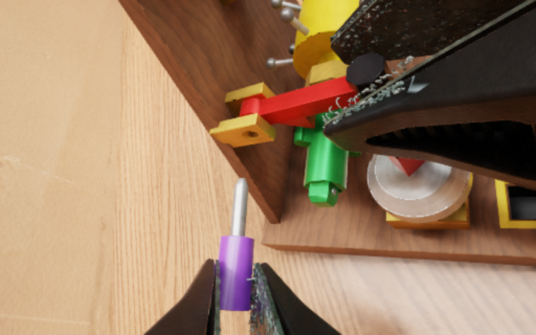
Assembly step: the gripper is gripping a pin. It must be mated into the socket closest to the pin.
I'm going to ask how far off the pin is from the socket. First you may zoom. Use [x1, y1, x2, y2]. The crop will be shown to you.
[160, 80, 370, 290]
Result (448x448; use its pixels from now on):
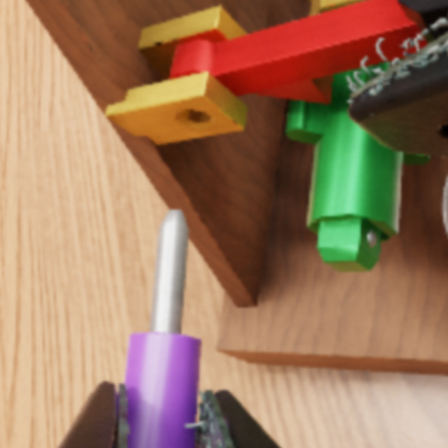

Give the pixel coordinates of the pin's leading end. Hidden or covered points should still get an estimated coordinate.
(175, 211)

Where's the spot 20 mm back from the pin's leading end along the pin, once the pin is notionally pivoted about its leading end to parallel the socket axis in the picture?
(156, 309)

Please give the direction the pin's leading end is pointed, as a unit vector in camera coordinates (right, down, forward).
[0.05, -0.93, 0.36]

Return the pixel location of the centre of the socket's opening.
(195, 119)

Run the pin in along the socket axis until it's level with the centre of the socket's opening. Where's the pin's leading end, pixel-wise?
(195, 106)

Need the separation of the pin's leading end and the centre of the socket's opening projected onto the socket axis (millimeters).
23.7 mm

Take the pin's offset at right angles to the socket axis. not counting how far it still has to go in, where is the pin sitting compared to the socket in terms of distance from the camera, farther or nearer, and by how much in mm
nearer, 5.7 mm

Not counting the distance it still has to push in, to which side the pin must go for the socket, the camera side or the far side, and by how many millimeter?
To the far side, 5.7 mm.

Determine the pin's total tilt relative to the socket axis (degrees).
6°
